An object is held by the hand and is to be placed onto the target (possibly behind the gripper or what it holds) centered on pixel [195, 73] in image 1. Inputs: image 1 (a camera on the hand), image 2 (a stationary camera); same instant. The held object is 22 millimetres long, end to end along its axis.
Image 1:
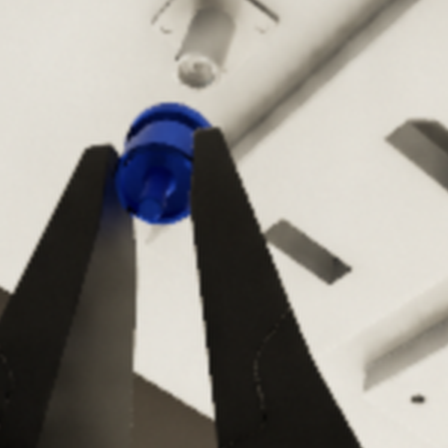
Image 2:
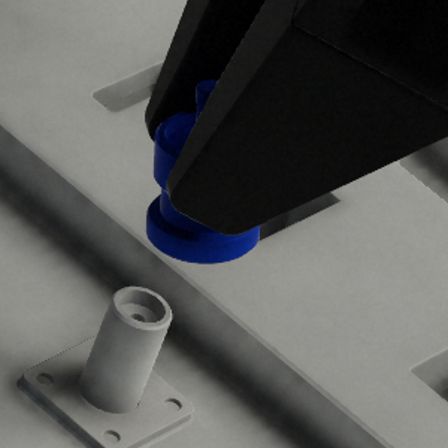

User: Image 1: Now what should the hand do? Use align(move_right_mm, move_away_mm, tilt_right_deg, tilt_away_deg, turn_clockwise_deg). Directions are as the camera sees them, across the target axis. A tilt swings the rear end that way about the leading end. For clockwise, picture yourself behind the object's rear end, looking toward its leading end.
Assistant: align(-0.5, -3.8, -1, 16, 0)
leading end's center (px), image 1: [172, 143]
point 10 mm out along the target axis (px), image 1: [182, 109]
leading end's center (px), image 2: [202, 235]
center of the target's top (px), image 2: [142, 306]
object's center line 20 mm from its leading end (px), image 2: [210, 100]
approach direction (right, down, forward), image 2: [-0.31, 0.75, 0.58]
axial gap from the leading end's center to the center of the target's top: 14.4 mm
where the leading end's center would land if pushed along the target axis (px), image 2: [169, 318]
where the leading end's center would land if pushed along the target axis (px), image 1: [191, 91]
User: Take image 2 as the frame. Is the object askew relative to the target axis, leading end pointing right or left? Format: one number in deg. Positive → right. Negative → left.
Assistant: +16
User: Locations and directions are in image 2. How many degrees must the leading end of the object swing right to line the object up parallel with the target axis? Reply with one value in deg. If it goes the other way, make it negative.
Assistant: -16
